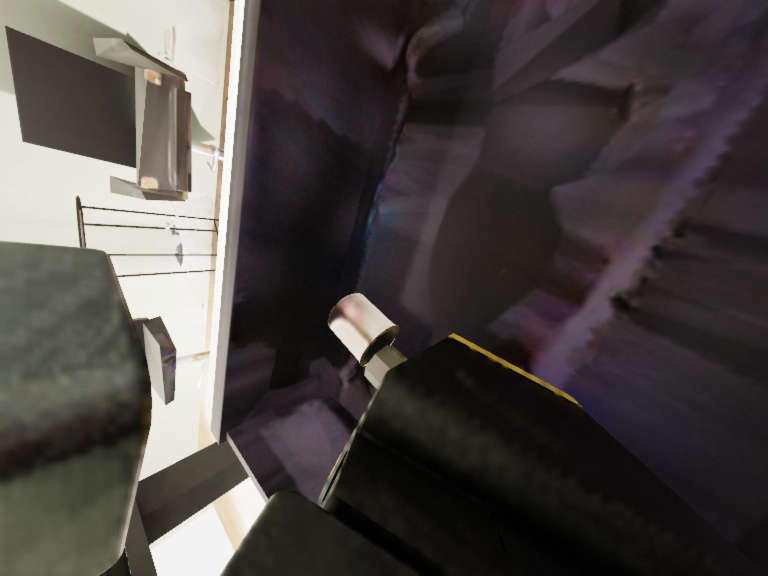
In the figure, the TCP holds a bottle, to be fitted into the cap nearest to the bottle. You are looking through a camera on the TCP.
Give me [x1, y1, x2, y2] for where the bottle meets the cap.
[330, 300, 430, 400]
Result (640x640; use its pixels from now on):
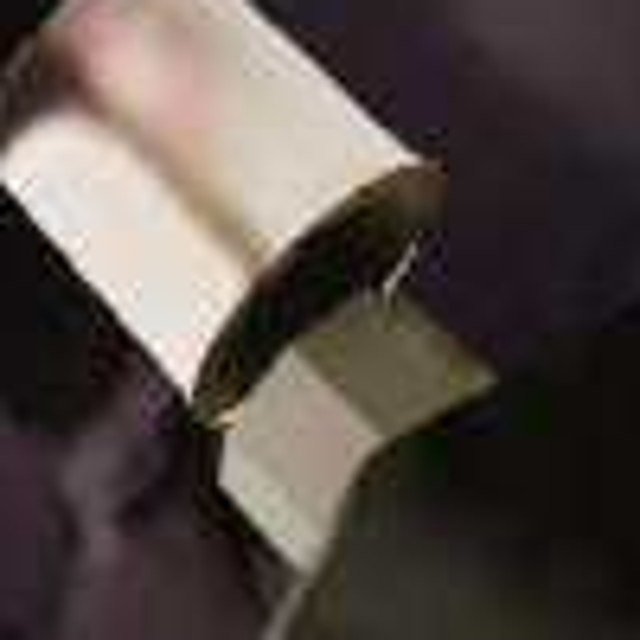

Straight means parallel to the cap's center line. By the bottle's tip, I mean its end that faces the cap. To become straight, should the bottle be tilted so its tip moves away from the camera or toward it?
It should be tilted so its tip moves toward the camera.

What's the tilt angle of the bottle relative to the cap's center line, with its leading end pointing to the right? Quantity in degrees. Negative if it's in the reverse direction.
-2

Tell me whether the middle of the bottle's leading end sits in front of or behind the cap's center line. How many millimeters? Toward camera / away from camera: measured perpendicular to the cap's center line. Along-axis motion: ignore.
behind, 2 mm
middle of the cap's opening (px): (323, 293)
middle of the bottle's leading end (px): (313, 386)
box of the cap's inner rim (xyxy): [217, 188, 420, 398]
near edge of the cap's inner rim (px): (293, 257)
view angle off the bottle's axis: 69°
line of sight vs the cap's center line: 72°
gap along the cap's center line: 4 mm
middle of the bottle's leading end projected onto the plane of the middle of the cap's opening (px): (278, 349)
